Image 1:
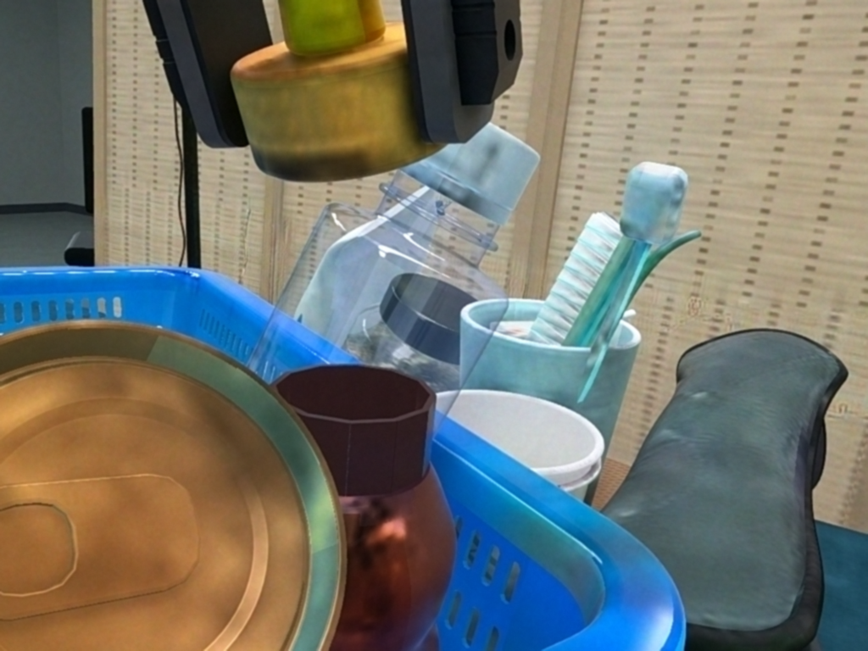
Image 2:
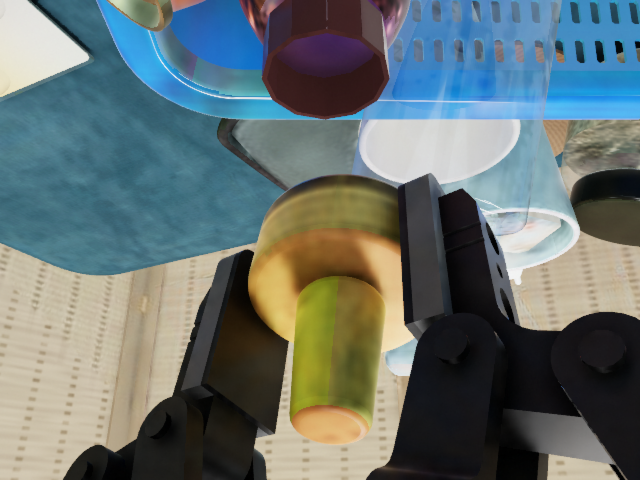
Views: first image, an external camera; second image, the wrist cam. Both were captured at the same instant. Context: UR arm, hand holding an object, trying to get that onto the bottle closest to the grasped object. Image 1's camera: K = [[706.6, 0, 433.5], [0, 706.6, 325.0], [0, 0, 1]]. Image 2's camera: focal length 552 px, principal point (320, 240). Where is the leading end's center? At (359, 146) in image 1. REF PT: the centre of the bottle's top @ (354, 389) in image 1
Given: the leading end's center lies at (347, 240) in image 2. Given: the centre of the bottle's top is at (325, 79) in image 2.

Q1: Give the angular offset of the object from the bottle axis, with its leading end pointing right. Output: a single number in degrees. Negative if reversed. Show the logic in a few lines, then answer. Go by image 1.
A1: Leading end at (359, 146)
20 mm back along its center line: (337, 40)
If it were straight, that would be at (365, 39)
The difference has a component of 27.6 px left
At about 5.39 px/mm, that's 27.6 / 5.39 = 5.1 mm
Its tail end leans asin(5.1 / 20) = 15° that way, so its leading end points right
Answer: 15
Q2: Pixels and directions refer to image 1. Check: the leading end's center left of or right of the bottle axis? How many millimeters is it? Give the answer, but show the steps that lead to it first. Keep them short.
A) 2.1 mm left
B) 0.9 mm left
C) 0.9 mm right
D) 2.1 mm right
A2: Leading end at (359, 146), bottle at (354, 389)
Gap along the axis ≈ 49.9 mm
Pushed straight on, it lands at (344, 382)
Its miss has a component of 10.0 px left
Scale that way ≈ 4.7 px/mm
Offset = 10.0 / 4.7 = 2.1 mm
Answer: A
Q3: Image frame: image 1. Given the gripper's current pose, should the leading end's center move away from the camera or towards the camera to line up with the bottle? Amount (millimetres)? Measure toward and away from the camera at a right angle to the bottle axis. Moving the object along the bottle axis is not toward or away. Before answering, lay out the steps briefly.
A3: Image 1: leading end at (359, 146), bottle at (354, 389)
Image 2: leading end at (347, 240), bottle at (325, 79)
Let g be the gap along the axis, d the offset away from image 1's camera, and s the offset to the right in image 1
s ≈ -2.1 mm
In image 1 it looks 48.1 mm out along the axis: 0.94 g + 0.35 d = 48.1
In image 2 it looks 4.5 mm across the axis (right is positive): 0.86 d - 0.51 s = 4.5
Solving: g = 49.7 mm, d = 4.0 mm
Answer: 4.0 mm towards
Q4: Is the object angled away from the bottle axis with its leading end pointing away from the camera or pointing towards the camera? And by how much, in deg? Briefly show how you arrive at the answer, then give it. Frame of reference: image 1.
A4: If it were straight, the object would be seen about 89° from end-on
It's seen about 73° from end-on
Its tail end leans 89 - 73 = 16° towards the camera, so its leading end points away from the camera
Answer: 16° away
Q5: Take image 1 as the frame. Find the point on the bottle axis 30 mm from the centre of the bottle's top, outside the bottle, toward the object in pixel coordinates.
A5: (363, 249)
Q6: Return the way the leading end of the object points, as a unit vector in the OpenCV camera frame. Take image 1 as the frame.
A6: [0.15, 0.84, 0.53]
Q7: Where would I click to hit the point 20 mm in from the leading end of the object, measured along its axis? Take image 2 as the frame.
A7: (341, 305)
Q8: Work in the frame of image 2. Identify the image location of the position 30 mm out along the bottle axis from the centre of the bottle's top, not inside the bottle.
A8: (327, 170)
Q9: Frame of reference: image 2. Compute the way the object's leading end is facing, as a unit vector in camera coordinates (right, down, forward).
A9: [0.10, -0.68, 0.73]
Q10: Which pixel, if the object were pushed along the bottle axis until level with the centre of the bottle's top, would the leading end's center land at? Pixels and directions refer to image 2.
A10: (341, 79)
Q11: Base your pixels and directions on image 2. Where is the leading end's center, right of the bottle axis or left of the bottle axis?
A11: Right
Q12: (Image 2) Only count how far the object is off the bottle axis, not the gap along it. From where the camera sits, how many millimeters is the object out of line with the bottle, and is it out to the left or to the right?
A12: 4.5 mm, to the right
